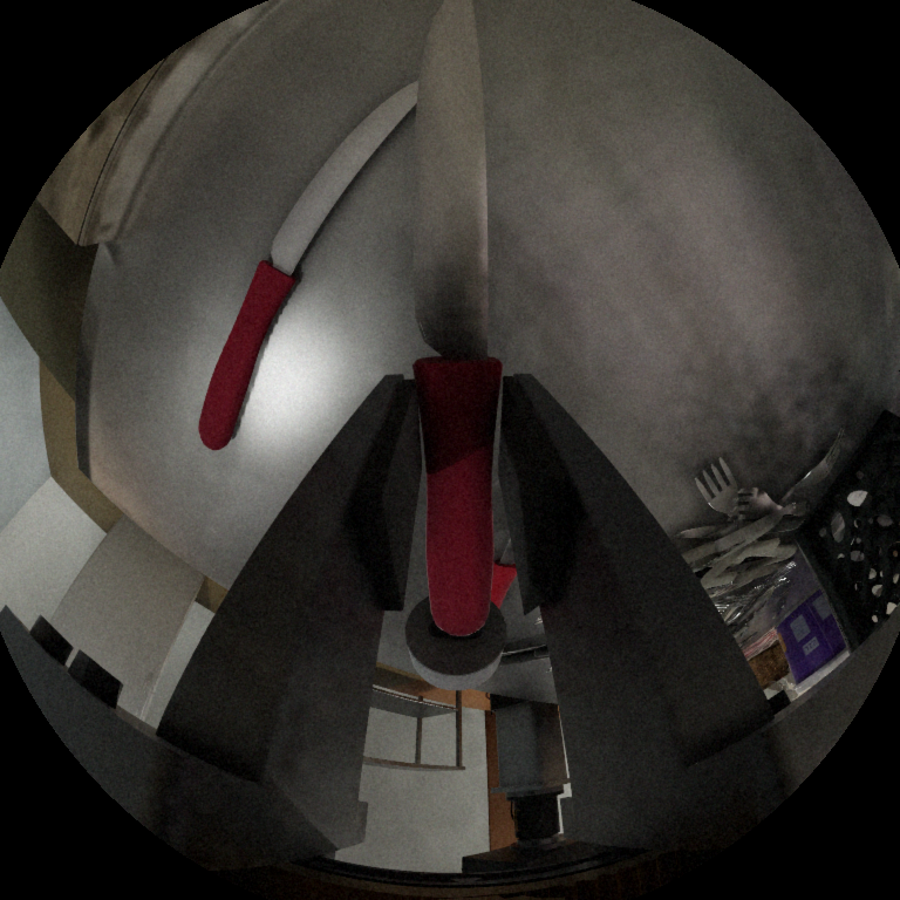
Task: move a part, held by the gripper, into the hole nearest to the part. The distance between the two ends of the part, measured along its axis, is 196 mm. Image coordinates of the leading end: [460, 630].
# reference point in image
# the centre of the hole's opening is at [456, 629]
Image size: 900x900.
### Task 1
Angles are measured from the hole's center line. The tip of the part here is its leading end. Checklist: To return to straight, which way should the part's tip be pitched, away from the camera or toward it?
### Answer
The tip should be pitched 3° away from the camera.

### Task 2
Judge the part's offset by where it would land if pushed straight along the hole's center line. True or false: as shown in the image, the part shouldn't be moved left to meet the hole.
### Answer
False

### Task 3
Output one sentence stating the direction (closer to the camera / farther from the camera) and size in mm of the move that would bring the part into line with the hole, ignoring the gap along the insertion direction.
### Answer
Move it 2.7 mm farther from the camera.

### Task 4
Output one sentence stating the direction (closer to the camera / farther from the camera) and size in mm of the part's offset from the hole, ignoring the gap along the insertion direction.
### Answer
The part is 2.7 mm closer to the camera.

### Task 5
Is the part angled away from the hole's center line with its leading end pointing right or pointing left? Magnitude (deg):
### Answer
0°

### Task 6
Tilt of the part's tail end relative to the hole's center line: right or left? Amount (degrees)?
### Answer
0°
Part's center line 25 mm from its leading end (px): [460, 594]
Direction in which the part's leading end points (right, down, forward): [0.02, 0.87, 0.50]
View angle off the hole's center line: 26°
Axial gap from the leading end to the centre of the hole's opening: 4.3 mm
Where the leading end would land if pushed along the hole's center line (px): [459, 635]
